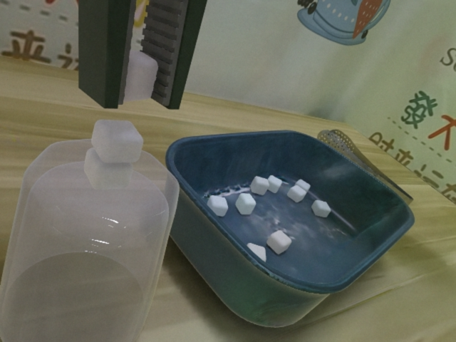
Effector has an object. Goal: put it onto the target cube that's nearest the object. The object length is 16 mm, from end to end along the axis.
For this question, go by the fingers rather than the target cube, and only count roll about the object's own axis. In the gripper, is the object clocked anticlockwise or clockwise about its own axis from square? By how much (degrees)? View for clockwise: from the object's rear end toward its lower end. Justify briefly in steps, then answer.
Across its lower end, its midline runs from (116, 88) to (138, 102)
Square in the fingers, that would run from (120, 88) to (134, 102)
So it's rolled about 15° anticlockwise
=> Anticlockwise, 15 degrees

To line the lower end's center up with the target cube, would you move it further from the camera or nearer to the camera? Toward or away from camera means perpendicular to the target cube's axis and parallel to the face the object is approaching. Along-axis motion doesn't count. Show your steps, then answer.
Lower end at (127, 95), target cube at (120, 127)
Gap along the axis ≈ 13.2 mm
Pushed straight on, it lands at (120, 124)
Its miss has a component of 2.4 px further from the camera
Scale that way ≈ 1.13 px/mm
Offset = 2.4 / 1.13 = 2.1 mm
=> Nearer

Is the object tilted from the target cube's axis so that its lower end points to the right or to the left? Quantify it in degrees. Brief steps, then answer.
Lower end at (127, 95)
10 mm back along its center line: (132, 71)
If it were straight, that would be at (133, 71)
The difference has a component of 1.0 px to the left
At about 2.82 px/mm, that's 1.0 / 2.82 = 0.4 mm
Its rear end leans asin(0.4 / 10) = 2° that way, so its lower end points to the right
=> Right, 2 degrees

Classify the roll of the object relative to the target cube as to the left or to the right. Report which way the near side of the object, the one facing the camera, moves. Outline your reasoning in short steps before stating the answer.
Across its lower end, its midline runs from (116, 88) to (138, 102)
Matched to the target cube, that would run from (121, 88) to (133, 102)
So it's rolled about 20° to the right
=> Right

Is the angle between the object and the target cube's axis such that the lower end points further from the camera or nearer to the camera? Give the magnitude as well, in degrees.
0 degrees
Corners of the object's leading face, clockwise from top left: (100, 90), (131, 87), (152, 100), (122, 104)
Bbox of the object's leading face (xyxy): [100, 87, 152, 104]
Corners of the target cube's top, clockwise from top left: (96, 117), (131, 119), (145, 138), (108, 137)
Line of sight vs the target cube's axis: 63 degrees
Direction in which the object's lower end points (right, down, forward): [-0.33, 0.81, 0.48]
